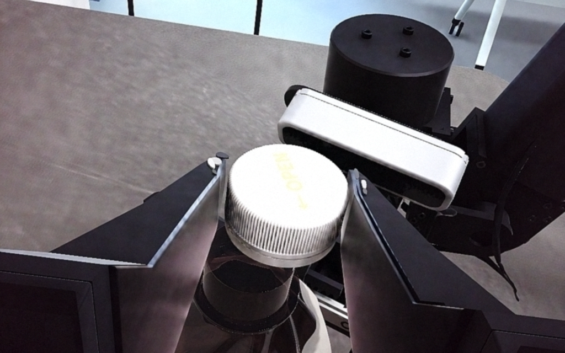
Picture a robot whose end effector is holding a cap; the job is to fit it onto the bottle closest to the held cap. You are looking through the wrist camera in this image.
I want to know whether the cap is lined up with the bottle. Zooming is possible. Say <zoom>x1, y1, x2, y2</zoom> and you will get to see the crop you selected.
<zoom>160, 133, 380, 353</zoom>
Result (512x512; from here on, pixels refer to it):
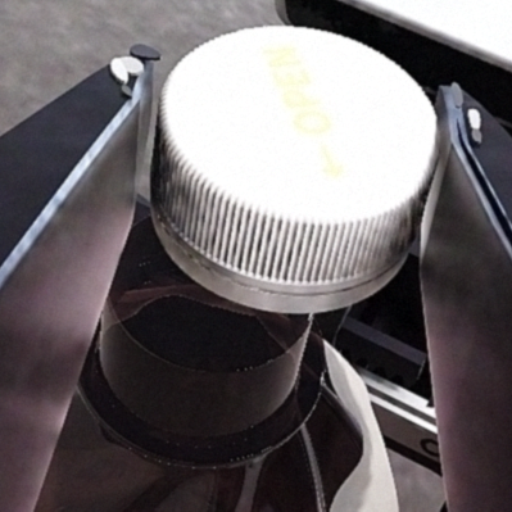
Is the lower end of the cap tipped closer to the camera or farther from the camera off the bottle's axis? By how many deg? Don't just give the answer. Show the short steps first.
Lower end at [282, 208]
10 mm back along its center line: [295, 145]
If it were straight, that would be at [296, 147]
The difference has a component of 1.8 px farther from the camera
At about 6.6 px/mm, that's 1.8 / 6.6 = 0.3 mm
Its tail end leans asin(0.3 / 10) = 2° that way, so its lower end points closer to the camera
Final answer: Closer, 2°
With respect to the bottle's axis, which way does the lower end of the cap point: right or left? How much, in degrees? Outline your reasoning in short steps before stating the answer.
Lower end at [282, 208]
10 mm back along its center line: [295, 145]
If it were straight, that would be at [296, 147]
The difference has a component of 1.7 px left
At about 9.33 px/mm, that's 1.7 / 9.33 = 0.2 mm
Its tail end leans asin(0.2 / 10) = 1° that way, so its lower end points right
Final answer: Right, 1°
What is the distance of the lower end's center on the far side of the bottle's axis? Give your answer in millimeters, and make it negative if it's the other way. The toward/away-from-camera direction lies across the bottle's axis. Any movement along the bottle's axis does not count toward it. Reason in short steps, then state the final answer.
Lower end at [282, 208], bottle at [212, 281]
Gap along the axis ≈ 9.3 mm
Pushed straight on, it lands at [271, 260]
Its miss has a component of 32.0 px farther from the camera
Scale that way ≈ 6.76 px/mm
Offset = 32.0 / 6.76 = 4.7 mm
Final answer: +4.7
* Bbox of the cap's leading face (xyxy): [149, 117, 413, 315]
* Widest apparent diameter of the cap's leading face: 266 px
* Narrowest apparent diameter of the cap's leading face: 193 px
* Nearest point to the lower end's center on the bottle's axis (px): [221, 228]
